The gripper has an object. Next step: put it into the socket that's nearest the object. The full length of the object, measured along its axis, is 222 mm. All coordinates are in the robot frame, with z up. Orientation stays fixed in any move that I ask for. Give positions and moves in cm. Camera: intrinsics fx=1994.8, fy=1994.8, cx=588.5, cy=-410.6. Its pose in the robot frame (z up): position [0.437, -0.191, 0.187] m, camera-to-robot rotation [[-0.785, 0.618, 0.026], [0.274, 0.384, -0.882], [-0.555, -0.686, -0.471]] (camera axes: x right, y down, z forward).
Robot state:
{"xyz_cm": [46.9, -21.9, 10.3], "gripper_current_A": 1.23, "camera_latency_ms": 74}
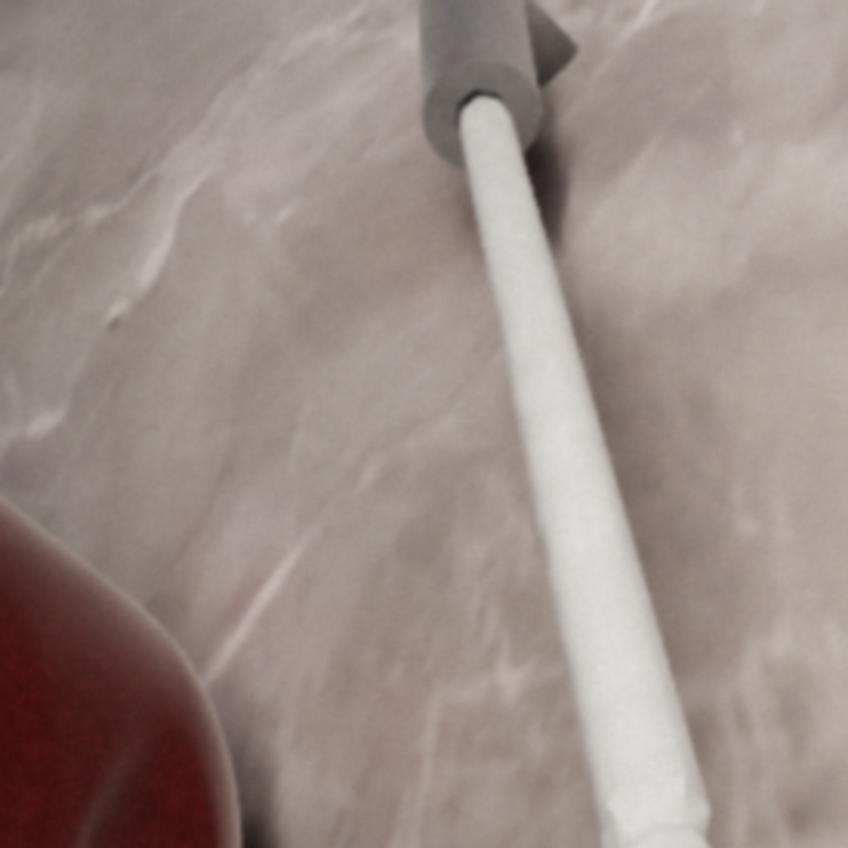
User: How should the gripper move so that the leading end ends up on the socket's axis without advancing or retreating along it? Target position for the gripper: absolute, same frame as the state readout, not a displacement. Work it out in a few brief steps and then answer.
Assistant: Now at [46.9, -21.9, 10.3]
Move by [0.1, 0.1, -0.2]
x: 46.9 + 0.1 = 47.0
y: -21.9 + 0.1 = -21.8
z: 10.3 - 0.2 = 10.1
Answer: [47.0, -21.8, 10.1]
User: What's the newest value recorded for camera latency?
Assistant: 74 ms
